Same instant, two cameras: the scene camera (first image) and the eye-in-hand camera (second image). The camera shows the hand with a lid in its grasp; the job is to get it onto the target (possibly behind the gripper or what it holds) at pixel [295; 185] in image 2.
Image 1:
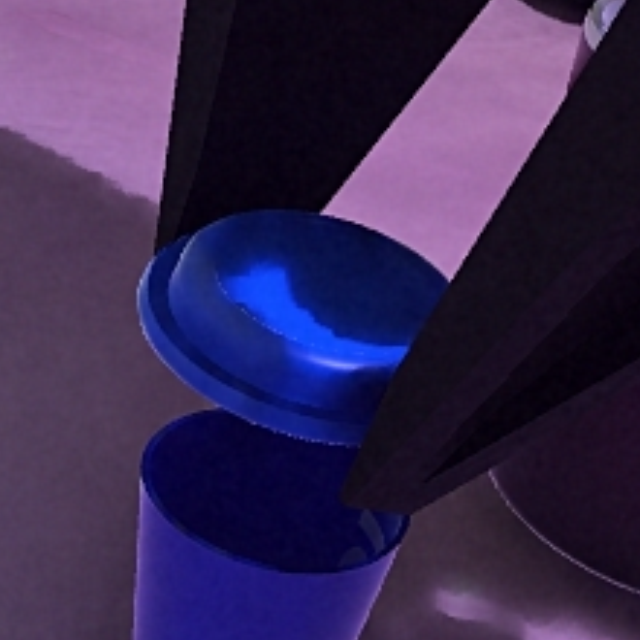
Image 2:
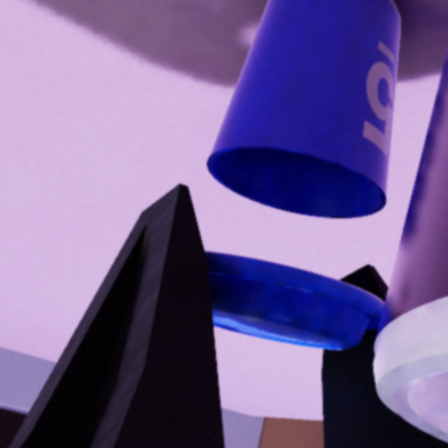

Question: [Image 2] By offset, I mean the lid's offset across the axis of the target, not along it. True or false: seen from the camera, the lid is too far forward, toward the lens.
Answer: True
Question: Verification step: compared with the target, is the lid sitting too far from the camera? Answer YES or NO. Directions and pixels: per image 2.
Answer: NO
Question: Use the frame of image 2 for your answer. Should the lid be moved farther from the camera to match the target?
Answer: Yes
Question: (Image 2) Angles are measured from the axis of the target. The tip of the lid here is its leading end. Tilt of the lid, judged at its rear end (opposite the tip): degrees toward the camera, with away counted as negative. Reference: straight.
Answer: -4°
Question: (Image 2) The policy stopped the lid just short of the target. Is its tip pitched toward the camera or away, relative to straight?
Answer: Its tip is pitched toward the camera.
